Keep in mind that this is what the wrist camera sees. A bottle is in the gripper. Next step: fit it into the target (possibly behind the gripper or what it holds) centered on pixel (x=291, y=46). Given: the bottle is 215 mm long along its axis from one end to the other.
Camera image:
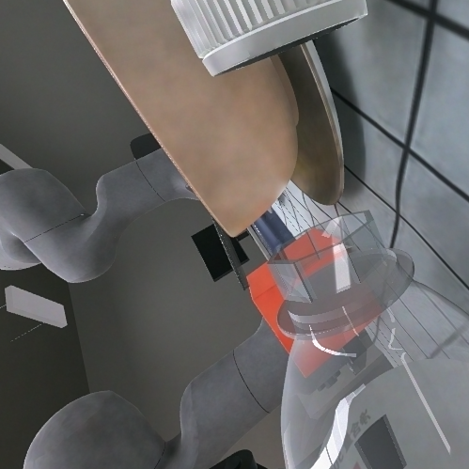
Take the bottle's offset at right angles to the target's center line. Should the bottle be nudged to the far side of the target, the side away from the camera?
Yes

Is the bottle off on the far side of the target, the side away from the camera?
No

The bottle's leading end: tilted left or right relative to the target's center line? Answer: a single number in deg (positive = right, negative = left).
1

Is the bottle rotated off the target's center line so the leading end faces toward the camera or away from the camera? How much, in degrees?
Away, 16 degrees

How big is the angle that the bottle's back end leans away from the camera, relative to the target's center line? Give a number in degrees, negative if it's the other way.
-16

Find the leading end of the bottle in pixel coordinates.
[321, 234]

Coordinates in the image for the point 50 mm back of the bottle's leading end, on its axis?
[403, 418]

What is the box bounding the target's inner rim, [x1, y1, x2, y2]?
[221, 17, 358, 73]

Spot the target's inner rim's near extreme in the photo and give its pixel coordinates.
[296, 40]

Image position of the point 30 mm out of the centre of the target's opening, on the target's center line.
[350, 188]

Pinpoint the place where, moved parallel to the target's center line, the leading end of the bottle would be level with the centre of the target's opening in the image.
[236, 66]

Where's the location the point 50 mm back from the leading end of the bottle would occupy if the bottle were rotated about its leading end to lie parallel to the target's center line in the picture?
[390, 371]
